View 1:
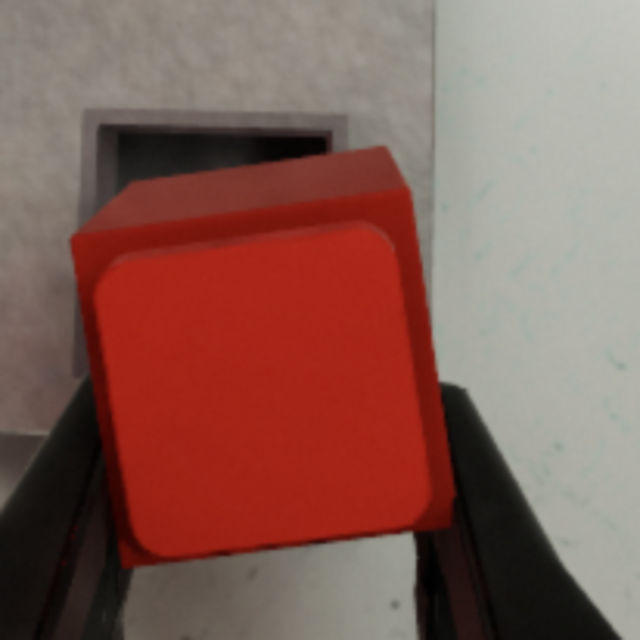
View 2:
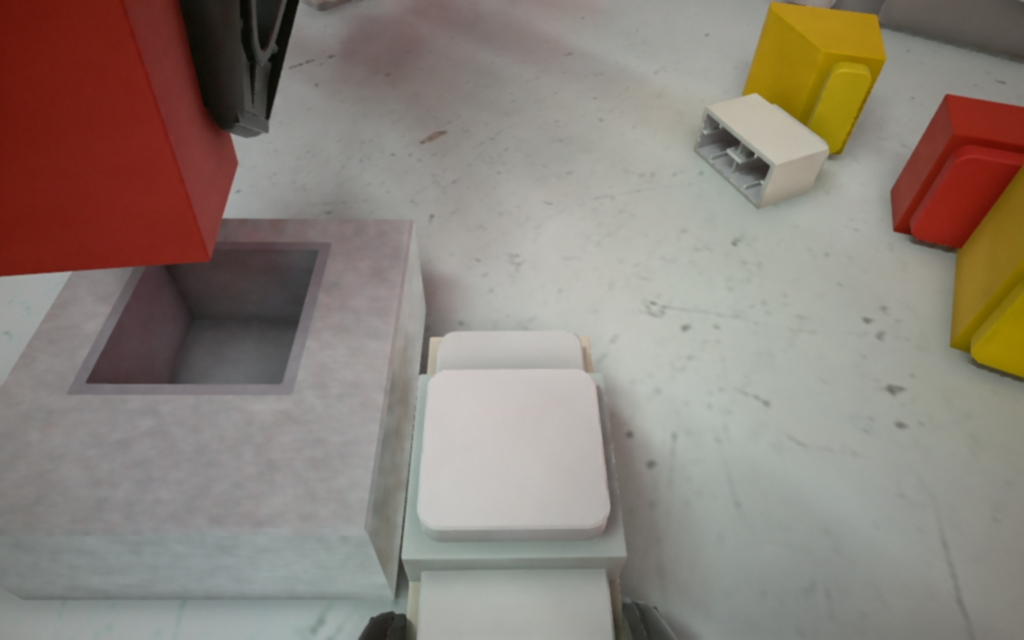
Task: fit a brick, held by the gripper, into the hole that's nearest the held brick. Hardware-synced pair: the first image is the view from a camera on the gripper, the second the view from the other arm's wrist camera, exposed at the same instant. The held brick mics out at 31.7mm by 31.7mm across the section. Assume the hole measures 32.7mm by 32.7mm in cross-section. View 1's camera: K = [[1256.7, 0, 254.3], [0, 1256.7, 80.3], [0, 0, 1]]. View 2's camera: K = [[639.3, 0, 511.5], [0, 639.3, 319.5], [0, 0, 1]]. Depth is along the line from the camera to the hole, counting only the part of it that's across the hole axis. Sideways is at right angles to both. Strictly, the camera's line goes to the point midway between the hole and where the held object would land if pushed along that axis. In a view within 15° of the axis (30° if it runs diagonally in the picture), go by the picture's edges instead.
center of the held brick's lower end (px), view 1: (277, 291)
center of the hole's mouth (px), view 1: (211, 245)
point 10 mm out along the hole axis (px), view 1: (207, 248)
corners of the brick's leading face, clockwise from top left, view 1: (130, 181), (387, 144), (425, 400), (169, 434)
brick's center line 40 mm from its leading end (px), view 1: (263, 387)
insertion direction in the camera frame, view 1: [0.02, 0.09, 1.00]
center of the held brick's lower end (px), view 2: (125, 213)
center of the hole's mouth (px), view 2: (212, 310)
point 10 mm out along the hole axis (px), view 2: (192, 272)
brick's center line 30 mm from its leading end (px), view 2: (44, 21)
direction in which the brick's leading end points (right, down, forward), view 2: [-0.04, 0.75, 0.66]
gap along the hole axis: 19.0 mm
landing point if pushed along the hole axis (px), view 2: (170, 291)
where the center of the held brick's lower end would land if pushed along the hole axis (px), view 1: (278, 280)
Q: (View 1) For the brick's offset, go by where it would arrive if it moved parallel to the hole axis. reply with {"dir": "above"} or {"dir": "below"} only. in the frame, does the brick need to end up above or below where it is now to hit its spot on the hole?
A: {"dir": "above"}
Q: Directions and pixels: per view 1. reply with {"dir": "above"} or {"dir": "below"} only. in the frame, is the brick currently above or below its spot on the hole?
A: {"dir": "below"}
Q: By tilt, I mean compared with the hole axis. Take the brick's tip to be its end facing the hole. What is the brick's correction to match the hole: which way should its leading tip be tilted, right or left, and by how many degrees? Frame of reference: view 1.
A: Left, 1.6 degrees
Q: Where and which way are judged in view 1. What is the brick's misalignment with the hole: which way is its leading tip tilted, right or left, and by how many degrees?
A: Right, 1.6 degrees
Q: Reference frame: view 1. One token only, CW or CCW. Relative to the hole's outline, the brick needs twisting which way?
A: CW
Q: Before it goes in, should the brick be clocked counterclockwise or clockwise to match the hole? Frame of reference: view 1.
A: clockwise
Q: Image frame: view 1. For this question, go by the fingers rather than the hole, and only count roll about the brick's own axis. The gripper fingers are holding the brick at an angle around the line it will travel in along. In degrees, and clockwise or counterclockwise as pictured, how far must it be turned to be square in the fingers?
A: 10.2 degrees, clockwise
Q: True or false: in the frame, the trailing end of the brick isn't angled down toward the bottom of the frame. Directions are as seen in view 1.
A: False
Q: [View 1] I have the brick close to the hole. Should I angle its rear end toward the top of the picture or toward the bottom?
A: Top
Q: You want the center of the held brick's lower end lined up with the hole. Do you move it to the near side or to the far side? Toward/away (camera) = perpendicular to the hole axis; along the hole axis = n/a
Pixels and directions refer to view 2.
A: near side
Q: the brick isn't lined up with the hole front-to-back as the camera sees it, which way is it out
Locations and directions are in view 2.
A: back, away from the camera
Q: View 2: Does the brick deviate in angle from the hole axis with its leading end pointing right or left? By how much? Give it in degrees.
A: left, 6.0 degrees
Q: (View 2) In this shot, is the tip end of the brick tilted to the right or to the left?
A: It's tilted to the left.
